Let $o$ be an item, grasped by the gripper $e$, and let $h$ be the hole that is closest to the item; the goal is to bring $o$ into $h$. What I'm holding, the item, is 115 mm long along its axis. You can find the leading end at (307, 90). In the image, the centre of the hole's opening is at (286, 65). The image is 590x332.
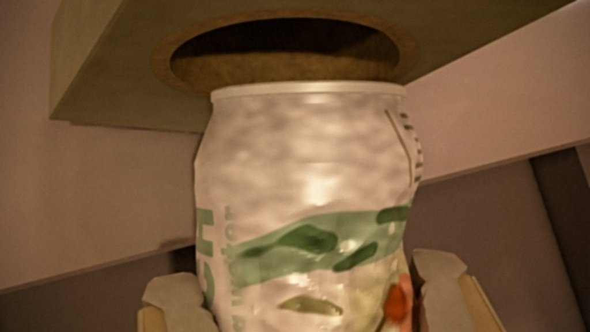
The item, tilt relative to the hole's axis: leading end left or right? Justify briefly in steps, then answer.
Leading end at (307, 90)
50 mm back along its center line: (311, 266)
If it were straight, that would be at (317, 268)
The difference has a component of 4.8 px left
At about 3.62 px/mm, that's 4.8 / 3.62 = 1.3 mm
Its tail end leans asin(1.3 / 50) = 1° that way, so its leading end points right
=> Right
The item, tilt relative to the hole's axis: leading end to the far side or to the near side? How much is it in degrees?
Near side, 13°
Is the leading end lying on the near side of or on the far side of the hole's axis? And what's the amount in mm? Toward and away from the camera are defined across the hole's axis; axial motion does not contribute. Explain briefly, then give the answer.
Leading end at (307, 90), hole at (286, 65)
Gap along the axis ≈ 8.0 mm
Pushed straight in, it lands at (306, 63)
Its miss has a component of 0.9 px to the near side
Scale that way ≈ 1.21 px/mm
Offset = 0.9 / 1.21 = 0.7 mm
=> Near side, 0.7 mm
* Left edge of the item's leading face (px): (211, 92)
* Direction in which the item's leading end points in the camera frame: [-0.02, -1.00, -0.02]
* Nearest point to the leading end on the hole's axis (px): (287, 92)
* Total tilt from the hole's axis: 13°
